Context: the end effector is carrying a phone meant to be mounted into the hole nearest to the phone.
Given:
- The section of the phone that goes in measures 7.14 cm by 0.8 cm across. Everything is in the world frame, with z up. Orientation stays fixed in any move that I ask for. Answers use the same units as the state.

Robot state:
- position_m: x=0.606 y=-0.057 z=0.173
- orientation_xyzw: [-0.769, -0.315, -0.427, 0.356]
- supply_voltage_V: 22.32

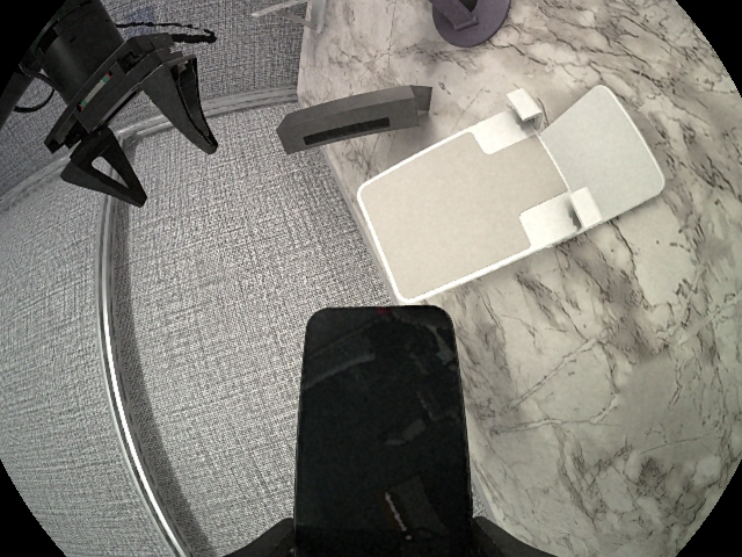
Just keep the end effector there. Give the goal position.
x=0.606 y=-0.057 z=0.173
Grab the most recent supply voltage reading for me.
22.32 V
